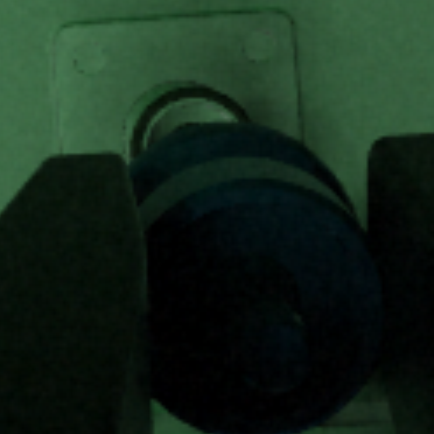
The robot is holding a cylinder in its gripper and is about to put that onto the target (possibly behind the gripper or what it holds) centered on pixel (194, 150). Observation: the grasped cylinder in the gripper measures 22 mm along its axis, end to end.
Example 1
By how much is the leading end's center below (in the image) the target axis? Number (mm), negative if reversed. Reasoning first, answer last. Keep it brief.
Leading end at (224, 244), target at (194, 150)
Gap along the axis ≈ 18.2 mm
Pushed straight on, it lands at (202, 214)
Its miss has a component of 63.7 px down in the image
Scale that way ≈ 15.23 px/mm
Offset = 63.7 / 15.23 = 4.2 mm
Final answer: 4.2
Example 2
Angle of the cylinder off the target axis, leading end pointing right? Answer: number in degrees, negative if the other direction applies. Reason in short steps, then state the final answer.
Leading end at (224, 244)
20 mm back along its center line: (267, 340)
If it were straight, that would be at (259, 290)
The difference has a component of 8.4 px right
At about 21.24 px/mm, that's 8.4 / 21.24 = 0.4 mm
Its back end leans asin(0.4 / 20) = 1° that way, so its leading end points left
Final answer: -1
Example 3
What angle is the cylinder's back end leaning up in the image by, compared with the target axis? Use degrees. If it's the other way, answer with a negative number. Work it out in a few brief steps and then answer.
Leading end at (224, 244)
20 mm back along its center line: (267, 340)
If it were straight, that would be at (259, 290)
The difference has a component of 51.0 px down in the image
At about 21.16 px/mm, that's 51.0 / 21.16 = 2.4 mm
Its back end leans asin(2.4 / 20) = 7° that way, so its leading end points up in the image
Final answer: -7
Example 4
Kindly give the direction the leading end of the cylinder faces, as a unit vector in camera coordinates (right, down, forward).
[0.03, -0.11, 0.99]
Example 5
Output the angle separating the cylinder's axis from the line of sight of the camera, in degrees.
14°
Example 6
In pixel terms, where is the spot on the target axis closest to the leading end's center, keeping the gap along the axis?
(215, 170)
